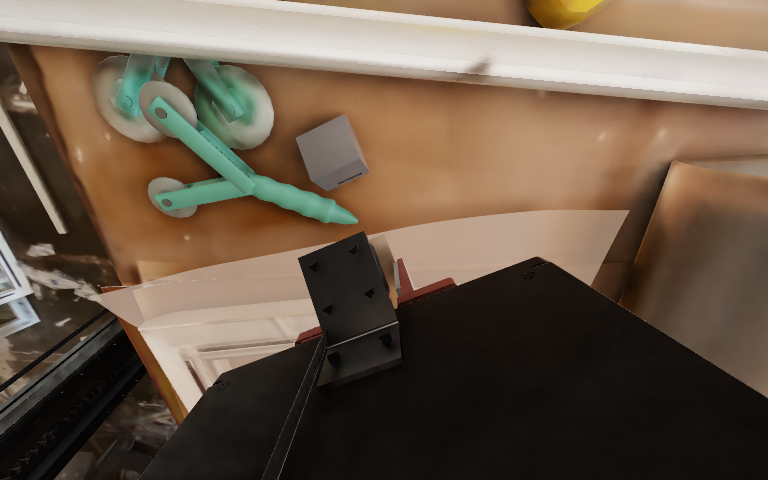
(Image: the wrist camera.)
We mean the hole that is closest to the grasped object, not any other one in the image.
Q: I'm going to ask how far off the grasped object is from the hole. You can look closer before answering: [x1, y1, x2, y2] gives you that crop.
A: [270, 150, 450, 330]
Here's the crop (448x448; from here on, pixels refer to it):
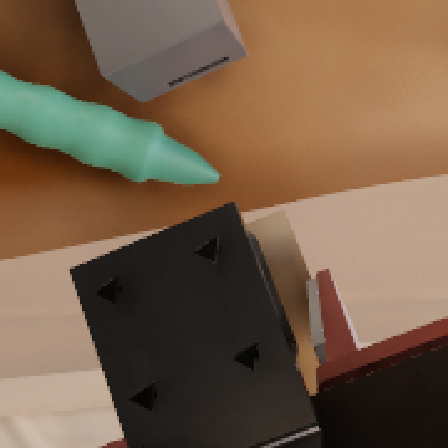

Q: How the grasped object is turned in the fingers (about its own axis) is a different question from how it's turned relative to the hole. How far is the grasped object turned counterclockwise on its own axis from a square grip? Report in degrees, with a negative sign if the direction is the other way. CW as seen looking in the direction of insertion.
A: -5

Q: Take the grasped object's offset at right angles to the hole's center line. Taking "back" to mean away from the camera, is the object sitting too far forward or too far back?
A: too far back
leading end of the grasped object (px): (255, 220)
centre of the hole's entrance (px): (197, 71)
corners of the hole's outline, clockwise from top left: (165, 83), (226, 56), (229, 59), (169, 86)
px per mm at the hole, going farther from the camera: 1.3
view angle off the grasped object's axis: 81°
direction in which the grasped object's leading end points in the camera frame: [-0.36, -0.92, 0.14]
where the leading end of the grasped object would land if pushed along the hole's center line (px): (200, 75)
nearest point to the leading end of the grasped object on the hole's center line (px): (253, 218)
